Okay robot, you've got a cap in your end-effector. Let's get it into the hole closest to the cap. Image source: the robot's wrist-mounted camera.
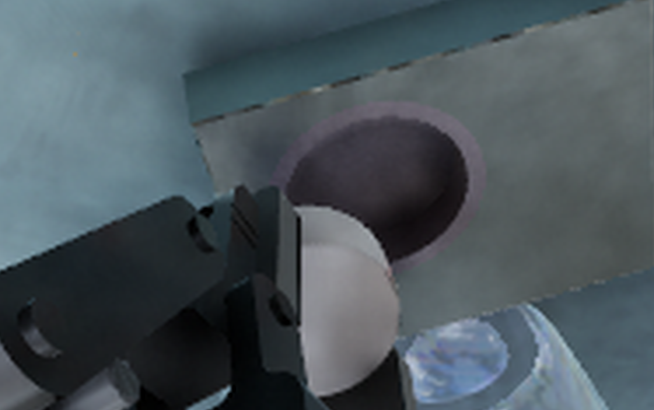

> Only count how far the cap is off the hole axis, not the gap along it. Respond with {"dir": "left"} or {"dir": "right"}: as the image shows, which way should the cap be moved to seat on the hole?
{"dir": "right"}

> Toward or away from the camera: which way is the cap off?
Away from the camera

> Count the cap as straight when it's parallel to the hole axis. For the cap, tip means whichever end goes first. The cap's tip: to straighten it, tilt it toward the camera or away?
Toward, by 15°.
